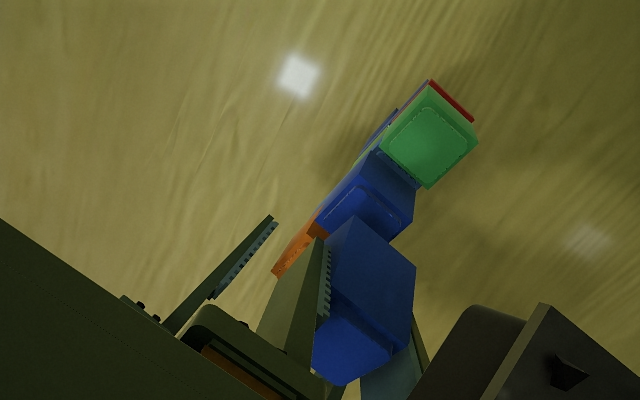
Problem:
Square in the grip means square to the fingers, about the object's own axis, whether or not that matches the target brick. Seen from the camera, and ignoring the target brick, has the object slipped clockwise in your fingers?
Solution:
Yes

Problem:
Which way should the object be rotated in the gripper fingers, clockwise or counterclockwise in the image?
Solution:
Counterclockwise

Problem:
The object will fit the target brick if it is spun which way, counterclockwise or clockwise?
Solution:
counterclockwise

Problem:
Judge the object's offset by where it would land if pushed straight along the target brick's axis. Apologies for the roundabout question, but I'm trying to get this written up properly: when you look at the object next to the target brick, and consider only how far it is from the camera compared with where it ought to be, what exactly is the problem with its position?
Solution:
It's too far from the camera

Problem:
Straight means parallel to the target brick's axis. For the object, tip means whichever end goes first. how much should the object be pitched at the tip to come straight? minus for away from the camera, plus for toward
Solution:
-8.2°

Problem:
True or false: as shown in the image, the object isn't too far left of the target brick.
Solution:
True
